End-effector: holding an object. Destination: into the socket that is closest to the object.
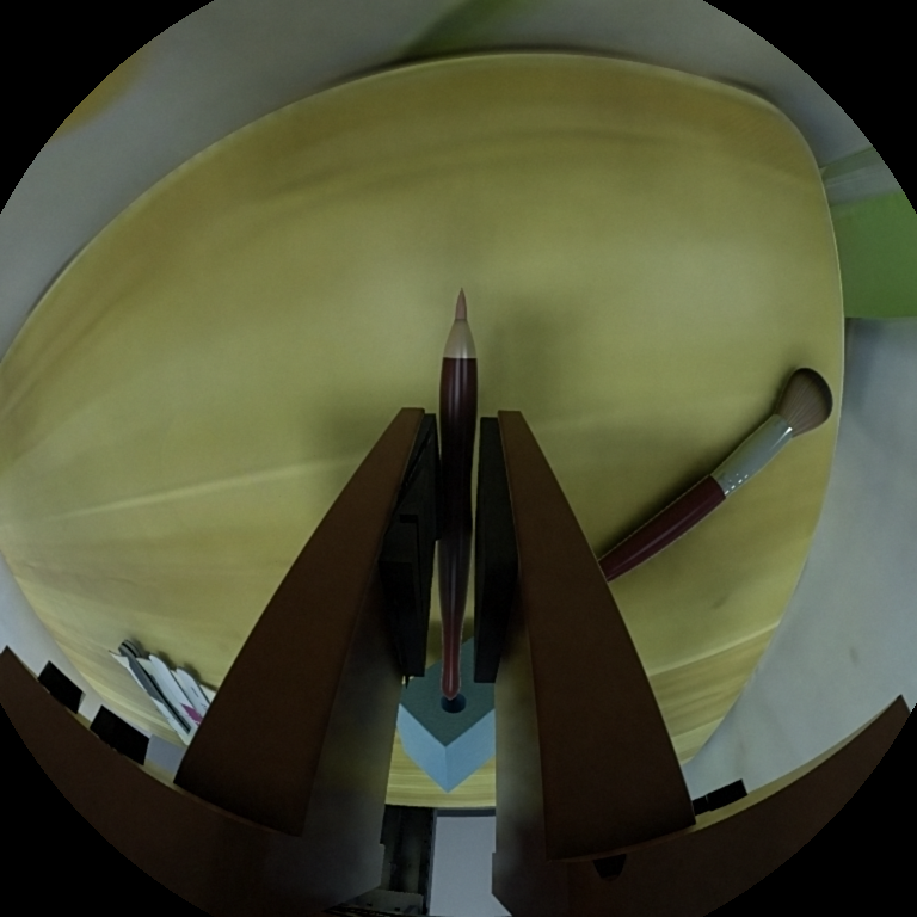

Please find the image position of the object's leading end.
(450, 699)

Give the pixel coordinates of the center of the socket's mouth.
(453, 702)

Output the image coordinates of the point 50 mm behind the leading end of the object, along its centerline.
(453, 576)

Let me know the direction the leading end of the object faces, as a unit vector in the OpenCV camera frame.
[-0.03, 0.95, 0.31]

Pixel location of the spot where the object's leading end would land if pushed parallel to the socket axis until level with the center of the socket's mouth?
(450, 723)

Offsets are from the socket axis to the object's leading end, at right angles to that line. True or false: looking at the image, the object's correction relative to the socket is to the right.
True

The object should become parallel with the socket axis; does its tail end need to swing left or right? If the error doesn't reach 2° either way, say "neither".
neither

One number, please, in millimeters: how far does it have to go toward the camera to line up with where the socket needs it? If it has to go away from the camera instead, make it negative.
-9 mm

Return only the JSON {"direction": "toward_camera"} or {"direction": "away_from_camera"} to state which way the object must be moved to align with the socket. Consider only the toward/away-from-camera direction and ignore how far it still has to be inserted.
{"direction": "away_from_camera"}

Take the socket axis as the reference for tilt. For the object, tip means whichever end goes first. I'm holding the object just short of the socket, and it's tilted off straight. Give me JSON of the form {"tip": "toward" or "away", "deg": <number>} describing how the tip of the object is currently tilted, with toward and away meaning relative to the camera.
{"tip": "toward", "deg": 3}

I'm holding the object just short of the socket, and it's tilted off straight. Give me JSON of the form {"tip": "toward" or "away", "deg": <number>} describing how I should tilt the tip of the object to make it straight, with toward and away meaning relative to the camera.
{"tip": "away", "deg": 3}
